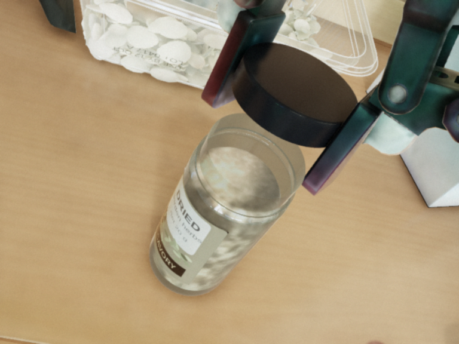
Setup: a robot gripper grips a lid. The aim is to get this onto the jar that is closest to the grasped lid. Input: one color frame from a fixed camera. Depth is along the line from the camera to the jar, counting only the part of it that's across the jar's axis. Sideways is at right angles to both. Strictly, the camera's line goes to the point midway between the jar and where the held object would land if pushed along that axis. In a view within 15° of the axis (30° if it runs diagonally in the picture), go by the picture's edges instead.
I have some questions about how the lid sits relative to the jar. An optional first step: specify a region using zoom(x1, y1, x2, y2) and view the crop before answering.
zoom(140, 20, 390, 270)
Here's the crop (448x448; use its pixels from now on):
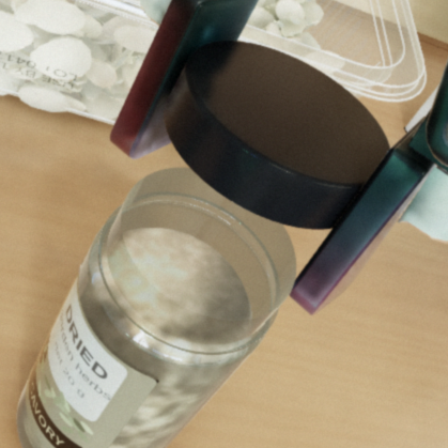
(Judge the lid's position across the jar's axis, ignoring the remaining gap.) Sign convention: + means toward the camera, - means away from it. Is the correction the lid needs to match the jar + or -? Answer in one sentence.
The correction is +.
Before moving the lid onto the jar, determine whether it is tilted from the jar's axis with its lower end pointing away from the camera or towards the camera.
Towards
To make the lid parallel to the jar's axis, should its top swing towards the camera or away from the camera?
Towards
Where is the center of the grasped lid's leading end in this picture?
(265, 151)
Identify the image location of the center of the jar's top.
(211, 239)
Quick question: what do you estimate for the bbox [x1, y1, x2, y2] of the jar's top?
[120, 167, 296, 319]
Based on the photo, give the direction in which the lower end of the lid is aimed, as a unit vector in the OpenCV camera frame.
[-0.37, 0.66, 0.65]
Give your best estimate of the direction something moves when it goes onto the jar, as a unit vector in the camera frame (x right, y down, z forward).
[-0.34, 0.56, 0.75]
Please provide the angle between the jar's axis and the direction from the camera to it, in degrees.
45
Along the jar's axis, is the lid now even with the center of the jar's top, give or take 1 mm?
No
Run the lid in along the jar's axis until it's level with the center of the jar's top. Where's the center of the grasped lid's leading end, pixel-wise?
(246, 180)
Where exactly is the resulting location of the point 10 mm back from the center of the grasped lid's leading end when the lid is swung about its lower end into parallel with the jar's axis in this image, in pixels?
(289, 114)
